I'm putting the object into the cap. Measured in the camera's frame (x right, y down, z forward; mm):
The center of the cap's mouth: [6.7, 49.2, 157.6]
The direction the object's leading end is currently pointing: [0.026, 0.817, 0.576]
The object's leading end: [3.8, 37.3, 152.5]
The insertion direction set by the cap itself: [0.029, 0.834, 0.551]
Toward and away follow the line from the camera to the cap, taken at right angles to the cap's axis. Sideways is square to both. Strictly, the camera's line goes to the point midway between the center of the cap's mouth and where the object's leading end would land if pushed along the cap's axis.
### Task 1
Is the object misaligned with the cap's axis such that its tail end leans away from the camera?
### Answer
no
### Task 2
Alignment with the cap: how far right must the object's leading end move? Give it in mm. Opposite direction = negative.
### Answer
+2.6
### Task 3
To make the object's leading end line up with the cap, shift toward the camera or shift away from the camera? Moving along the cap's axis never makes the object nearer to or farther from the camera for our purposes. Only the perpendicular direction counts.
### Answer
toward
